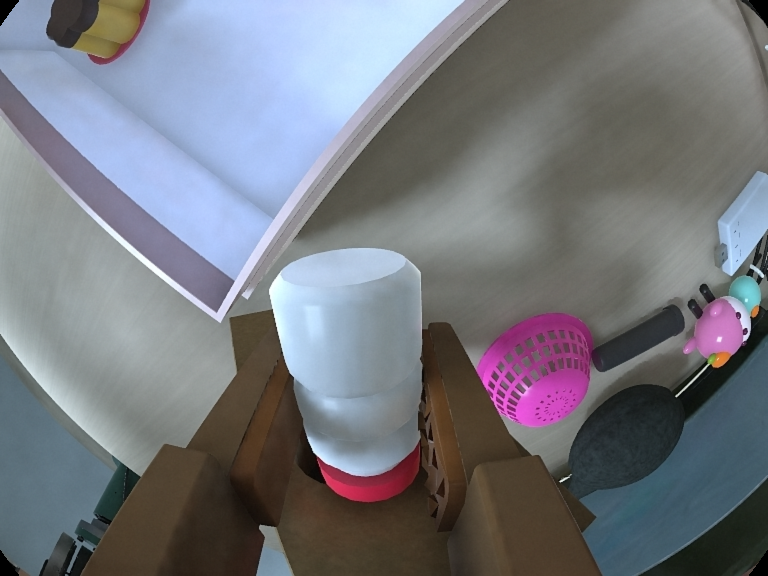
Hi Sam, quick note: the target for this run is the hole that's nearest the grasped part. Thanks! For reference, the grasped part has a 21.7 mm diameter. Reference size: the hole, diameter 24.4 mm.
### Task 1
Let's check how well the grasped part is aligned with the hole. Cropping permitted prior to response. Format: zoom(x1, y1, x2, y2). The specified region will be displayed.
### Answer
zoom(170, 136, 610, 576)
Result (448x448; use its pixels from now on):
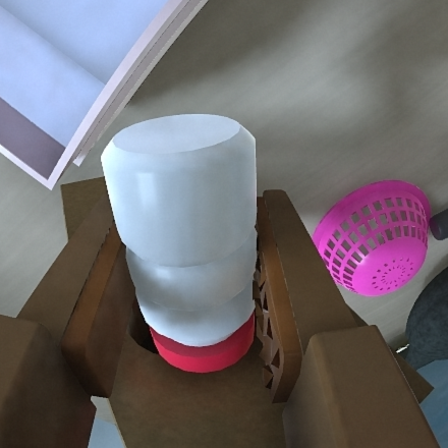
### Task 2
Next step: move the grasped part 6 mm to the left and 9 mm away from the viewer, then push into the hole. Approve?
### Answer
Not yet. Swing the grasped part's rear end 6° to the right and 6° toward the viewer, pivoting on its leading end. Then make that move, and guide it straight in.
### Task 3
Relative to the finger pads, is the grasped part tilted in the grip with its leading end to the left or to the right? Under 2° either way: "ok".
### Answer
right
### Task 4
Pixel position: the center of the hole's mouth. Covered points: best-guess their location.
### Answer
[175, 312]
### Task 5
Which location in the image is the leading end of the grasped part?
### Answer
[204, 333]
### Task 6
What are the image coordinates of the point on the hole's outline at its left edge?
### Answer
[123, 311]
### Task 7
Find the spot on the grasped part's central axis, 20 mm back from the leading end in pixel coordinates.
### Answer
[193, 264]
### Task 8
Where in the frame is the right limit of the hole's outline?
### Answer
[227, 310]
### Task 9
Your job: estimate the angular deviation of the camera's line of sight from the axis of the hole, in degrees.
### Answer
36
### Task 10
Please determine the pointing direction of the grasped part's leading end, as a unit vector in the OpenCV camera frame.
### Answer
[0.07, 0.93, 0.36]
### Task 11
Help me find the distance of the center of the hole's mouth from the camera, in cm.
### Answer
8.0 cm
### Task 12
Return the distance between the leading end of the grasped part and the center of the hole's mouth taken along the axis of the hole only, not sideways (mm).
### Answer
4
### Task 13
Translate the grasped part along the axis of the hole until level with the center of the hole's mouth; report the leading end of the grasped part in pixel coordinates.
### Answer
[203, 343]
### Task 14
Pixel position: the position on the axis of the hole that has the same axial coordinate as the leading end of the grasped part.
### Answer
[174, 302]
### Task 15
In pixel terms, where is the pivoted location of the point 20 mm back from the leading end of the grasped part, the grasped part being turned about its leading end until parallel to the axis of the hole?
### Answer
[205, 271]
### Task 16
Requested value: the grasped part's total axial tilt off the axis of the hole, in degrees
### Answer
8
